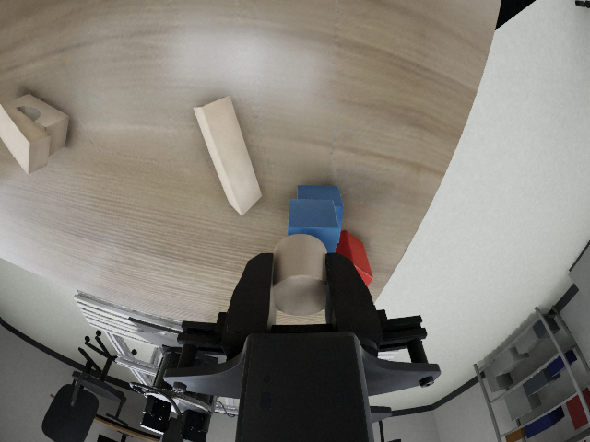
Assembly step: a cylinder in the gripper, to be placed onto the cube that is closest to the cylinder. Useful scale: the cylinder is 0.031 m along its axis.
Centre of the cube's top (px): (312, 248)
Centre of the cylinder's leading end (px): (300, 254)
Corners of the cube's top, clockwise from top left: (287, 227), (340, 228), (334, 267), (287, 267)
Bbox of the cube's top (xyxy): [287, 227, 340, 267]
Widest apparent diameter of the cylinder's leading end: 54 px
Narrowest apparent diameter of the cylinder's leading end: 41 px
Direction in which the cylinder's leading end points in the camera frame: [0.00, -0.55, 0.84]
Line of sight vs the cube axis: 41°
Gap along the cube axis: 2.6 mm
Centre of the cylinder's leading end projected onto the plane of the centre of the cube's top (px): (300, 251)
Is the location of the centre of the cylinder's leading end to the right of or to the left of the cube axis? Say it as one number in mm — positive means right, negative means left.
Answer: -6.8
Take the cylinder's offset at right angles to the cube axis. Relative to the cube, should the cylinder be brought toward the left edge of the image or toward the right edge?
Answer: It should be brought toward the right edge.
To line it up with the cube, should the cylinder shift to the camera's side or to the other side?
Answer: the camera's side
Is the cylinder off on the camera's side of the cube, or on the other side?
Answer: the other side
